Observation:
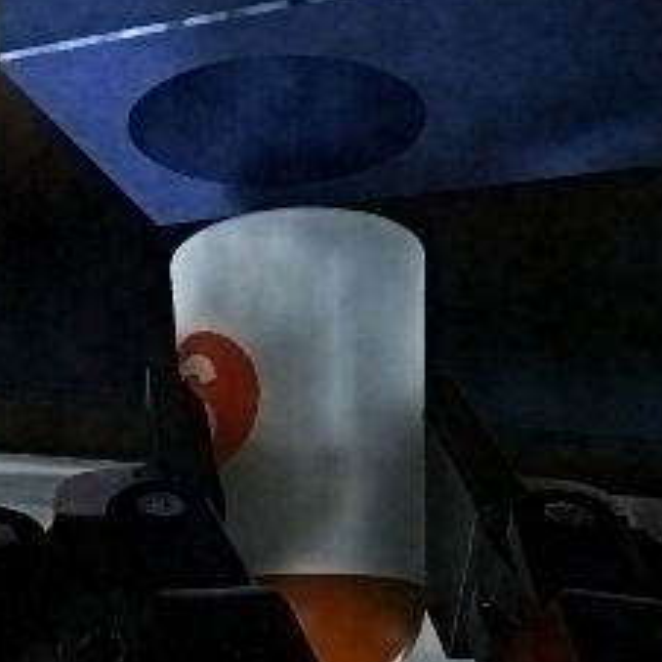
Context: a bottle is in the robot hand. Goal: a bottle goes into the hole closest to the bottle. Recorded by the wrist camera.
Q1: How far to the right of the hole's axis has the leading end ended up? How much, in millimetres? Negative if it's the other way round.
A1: 2.7
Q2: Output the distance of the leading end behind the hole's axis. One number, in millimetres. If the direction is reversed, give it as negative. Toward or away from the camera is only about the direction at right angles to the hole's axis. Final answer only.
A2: 13.3
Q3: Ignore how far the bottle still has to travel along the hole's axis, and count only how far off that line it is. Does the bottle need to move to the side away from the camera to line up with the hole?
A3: No
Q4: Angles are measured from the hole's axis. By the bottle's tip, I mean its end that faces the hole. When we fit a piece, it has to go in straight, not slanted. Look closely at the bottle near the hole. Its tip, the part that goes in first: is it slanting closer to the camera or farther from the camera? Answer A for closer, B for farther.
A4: B
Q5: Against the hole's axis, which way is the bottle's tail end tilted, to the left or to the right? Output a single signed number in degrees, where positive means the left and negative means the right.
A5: -1.4
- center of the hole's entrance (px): (274, 128)
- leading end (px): (295, 260)
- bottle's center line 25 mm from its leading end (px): (301, 433)
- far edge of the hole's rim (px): (276, 186)
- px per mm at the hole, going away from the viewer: 3.3
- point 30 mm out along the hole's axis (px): (275, 347)
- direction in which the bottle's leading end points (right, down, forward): [0.02, -0.95, 0.31]
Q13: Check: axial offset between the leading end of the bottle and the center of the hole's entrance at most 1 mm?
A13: no
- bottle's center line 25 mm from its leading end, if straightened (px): (296, 436)
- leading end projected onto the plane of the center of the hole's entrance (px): (294, 168)
